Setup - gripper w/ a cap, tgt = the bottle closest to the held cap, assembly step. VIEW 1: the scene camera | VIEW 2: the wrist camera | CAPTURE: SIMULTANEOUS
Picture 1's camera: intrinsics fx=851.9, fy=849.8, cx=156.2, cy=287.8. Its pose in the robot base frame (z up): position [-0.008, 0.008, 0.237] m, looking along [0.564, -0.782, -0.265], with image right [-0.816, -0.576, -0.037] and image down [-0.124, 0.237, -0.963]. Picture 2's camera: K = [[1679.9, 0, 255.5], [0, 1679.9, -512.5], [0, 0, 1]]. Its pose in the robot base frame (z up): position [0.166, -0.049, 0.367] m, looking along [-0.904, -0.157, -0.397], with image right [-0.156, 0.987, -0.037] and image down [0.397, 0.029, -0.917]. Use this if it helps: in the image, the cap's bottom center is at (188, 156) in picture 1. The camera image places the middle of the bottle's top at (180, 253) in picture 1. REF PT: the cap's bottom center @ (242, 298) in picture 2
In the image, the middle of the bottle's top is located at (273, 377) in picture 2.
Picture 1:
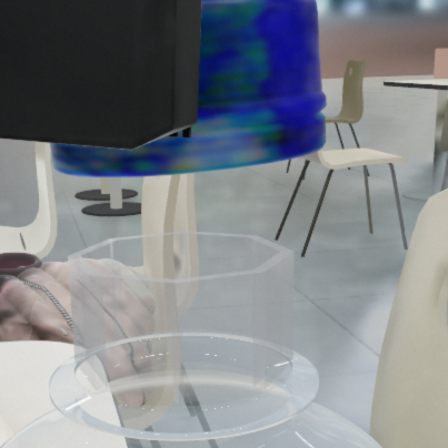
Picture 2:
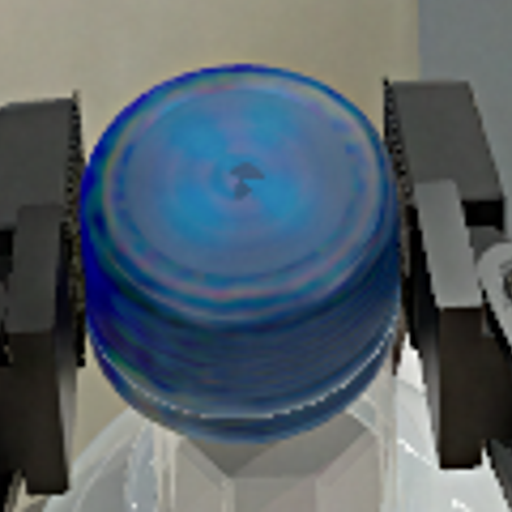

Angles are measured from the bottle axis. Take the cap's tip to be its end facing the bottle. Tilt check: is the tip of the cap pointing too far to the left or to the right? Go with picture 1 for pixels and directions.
right
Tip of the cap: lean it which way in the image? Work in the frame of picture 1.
Left
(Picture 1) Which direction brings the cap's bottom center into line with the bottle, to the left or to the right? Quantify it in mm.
1.3 mm left
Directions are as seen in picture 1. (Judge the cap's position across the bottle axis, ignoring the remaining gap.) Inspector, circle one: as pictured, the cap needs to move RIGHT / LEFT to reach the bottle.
Left
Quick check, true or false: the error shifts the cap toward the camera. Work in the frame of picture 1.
False
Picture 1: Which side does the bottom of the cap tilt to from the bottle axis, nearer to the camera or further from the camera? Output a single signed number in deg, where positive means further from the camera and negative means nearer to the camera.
0
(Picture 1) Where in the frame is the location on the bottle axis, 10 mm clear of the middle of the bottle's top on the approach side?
(177, 168)
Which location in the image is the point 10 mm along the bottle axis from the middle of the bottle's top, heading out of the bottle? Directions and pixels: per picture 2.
(270, 306)
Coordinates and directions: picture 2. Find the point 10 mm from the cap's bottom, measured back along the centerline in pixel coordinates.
(240, 229)
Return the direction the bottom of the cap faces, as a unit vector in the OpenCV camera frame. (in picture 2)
[0.02, 0.89, 0.45]
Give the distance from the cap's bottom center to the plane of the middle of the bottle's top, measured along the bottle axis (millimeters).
11.0
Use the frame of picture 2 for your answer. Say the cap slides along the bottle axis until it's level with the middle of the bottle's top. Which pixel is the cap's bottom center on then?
(246, 376)
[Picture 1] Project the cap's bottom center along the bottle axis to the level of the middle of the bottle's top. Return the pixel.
(191, 248)
